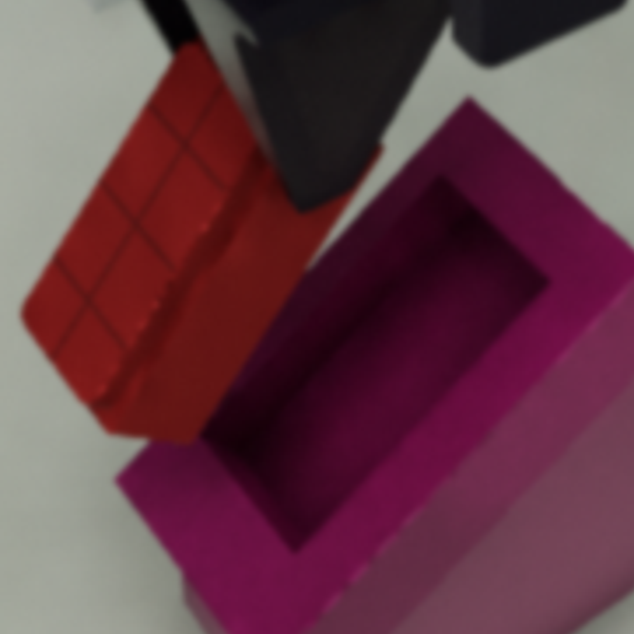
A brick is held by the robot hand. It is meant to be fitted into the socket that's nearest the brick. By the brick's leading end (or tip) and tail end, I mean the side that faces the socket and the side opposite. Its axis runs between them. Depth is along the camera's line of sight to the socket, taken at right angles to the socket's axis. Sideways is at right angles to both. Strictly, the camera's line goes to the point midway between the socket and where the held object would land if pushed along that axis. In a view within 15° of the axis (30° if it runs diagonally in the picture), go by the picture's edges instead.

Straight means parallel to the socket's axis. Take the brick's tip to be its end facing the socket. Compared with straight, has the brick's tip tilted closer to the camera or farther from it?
Closer to the camera.

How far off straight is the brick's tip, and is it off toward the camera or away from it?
2.9°, toward the camera

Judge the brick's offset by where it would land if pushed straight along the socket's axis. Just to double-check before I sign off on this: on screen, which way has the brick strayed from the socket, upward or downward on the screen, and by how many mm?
Upward, 4.2 mm

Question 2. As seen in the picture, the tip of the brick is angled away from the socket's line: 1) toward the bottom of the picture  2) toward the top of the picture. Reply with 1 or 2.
2

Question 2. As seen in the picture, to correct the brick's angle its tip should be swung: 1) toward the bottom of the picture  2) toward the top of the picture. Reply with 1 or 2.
1

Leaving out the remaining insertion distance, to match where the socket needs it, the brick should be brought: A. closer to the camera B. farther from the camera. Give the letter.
A
